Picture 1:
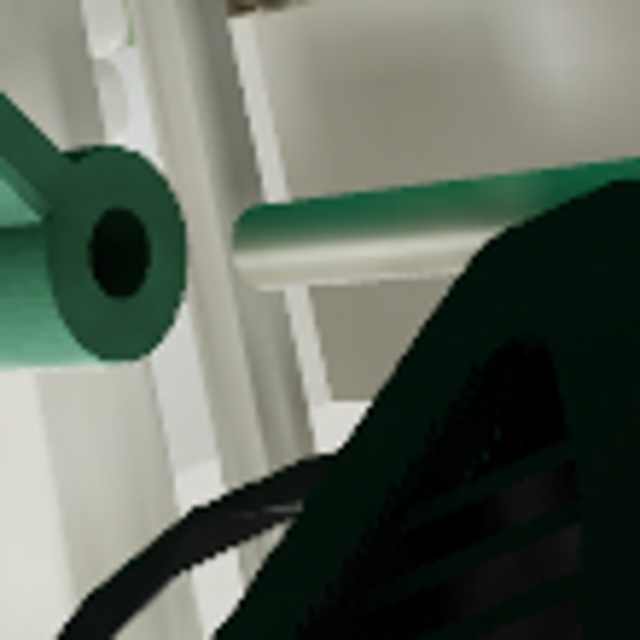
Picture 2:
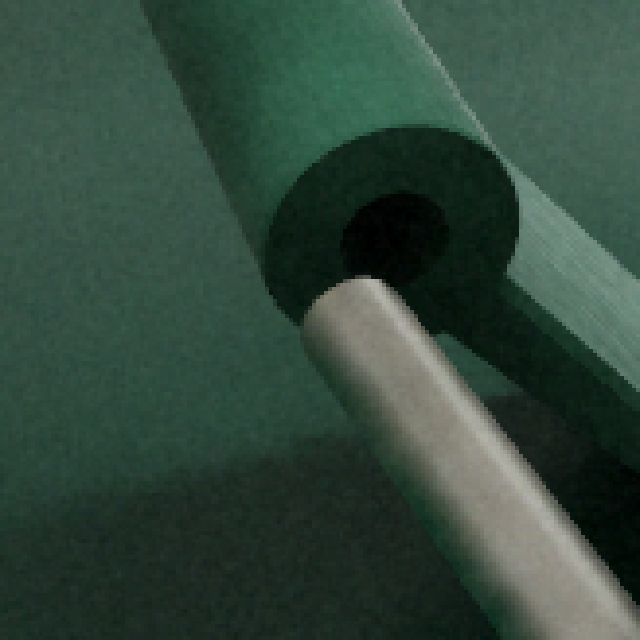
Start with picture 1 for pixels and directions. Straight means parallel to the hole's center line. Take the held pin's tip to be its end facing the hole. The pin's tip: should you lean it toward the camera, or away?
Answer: toward

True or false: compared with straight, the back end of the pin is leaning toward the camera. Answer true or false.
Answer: true

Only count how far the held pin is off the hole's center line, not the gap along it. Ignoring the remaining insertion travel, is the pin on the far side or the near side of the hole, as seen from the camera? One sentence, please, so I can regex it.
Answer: It is on the far side.
